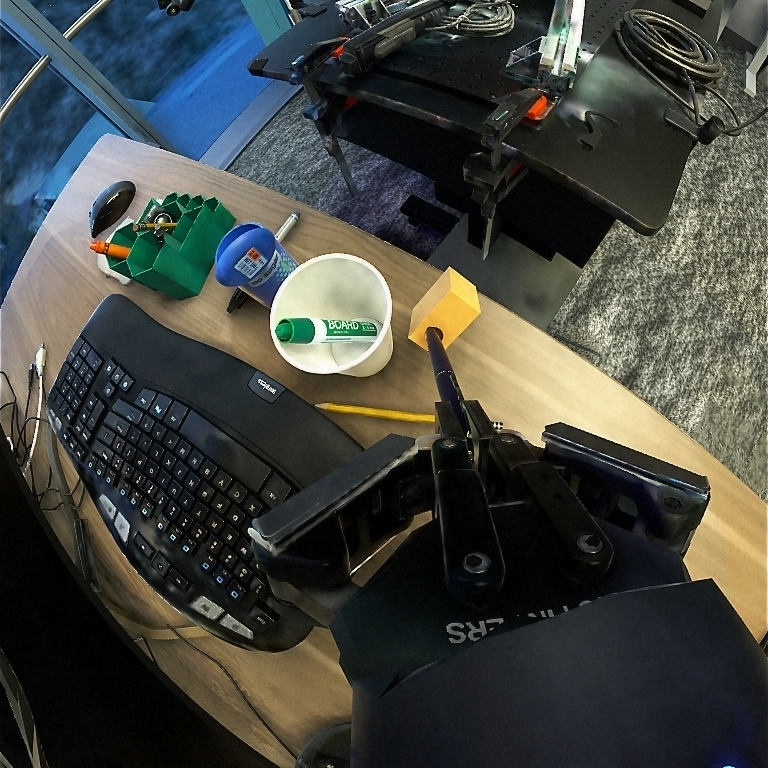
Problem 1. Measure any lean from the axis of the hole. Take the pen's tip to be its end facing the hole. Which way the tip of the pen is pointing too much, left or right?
It points too much to the left.
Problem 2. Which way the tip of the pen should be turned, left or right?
It should be turned to the right.
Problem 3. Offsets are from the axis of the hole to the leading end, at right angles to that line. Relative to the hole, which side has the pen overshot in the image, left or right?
Left
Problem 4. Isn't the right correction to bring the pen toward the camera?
No
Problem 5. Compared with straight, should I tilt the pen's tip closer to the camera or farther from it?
Closer to the camera.
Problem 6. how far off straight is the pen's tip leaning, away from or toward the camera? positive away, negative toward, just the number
+7.3°
